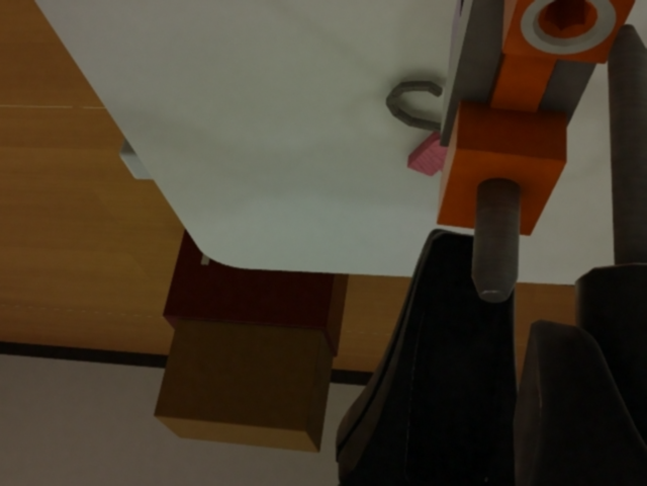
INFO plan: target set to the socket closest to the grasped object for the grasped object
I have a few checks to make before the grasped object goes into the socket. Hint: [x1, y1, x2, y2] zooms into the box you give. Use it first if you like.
[347, 0, 647, 300]
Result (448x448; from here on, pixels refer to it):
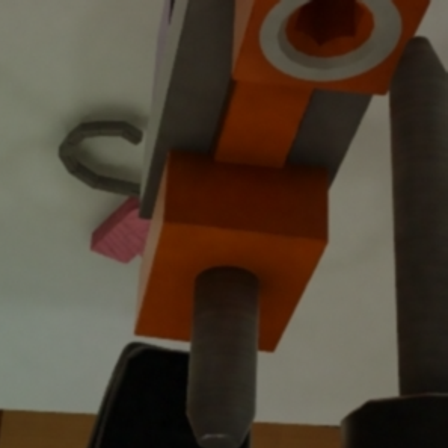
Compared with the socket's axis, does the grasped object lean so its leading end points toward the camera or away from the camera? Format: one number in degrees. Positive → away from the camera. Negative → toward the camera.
-15
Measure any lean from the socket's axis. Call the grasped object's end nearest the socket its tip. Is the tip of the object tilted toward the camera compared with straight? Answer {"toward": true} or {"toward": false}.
{"toward": true}
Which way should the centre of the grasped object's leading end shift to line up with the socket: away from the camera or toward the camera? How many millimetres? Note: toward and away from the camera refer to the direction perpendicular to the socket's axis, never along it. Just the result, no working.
Away, 0.8 mm
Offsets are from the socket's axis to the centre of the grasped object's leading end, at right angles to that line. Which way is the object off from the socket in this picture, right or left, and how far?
Right, 8.9 mm
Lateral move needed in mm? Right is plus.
-8.9 mm
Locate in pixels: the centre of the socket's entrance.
[329, 34]
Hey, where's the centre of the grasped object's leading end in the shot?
[417, 39]
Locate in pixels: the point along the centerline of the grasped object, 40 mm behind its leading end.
[432, 409]
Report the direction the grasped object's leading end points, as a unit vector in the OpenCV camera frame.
[0.05, -0.97, 0.23]
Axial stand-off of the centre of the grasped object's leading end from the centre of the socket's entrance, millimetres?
2.9 mm
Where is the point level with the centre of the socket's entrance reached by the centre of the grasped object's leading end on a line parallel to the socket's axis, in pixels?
[416, 19]
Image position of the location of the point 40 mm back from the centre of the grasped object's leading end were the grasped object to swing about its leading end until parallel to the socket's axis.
[433, 371]
